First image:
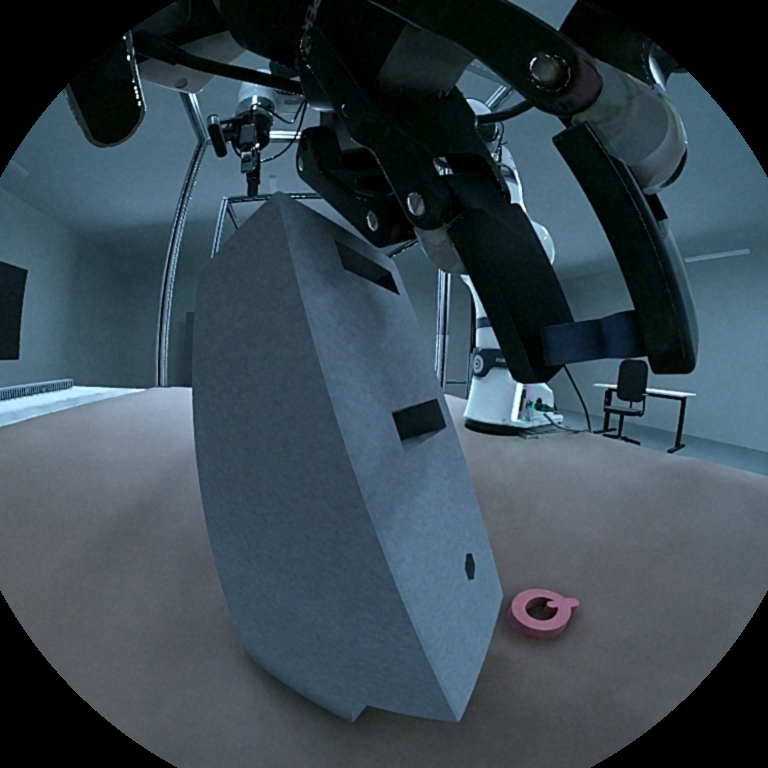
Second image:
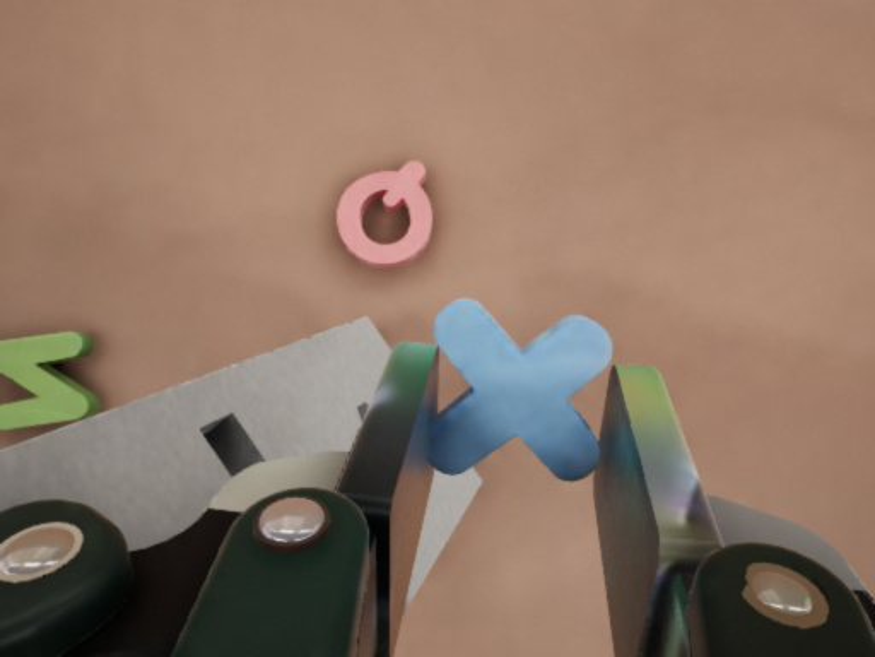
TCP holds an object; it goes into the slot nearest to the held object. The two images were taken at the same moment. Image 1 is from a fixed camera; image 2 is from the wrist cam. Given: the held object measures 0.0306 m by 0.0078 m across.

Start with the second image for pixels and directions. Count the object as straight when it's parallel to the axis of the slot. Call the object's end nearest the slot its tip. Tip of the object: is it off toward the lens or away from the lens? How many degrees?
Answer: Toward the lens, 11°

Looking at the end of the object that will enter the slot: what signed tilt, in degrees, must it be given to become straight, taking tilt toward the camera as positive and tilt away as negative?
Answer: -11°

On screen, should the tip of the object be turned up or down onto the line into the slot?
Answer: up

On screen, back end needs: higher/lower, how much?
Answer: Lower, 7°

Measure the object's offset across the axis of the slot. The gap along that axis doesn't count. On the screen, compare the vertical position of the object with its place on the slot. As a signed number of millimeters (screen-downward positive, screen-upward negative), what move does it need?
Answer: -9.4 mm

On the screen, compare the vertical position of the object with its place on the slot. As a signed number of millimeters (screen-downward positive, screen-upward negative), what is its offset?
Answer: +9.4 mm

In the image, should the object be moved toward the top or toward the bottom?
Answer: Top

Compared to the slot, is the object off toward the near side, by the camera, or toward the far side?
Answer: Toward the near side, 6.0 mm.
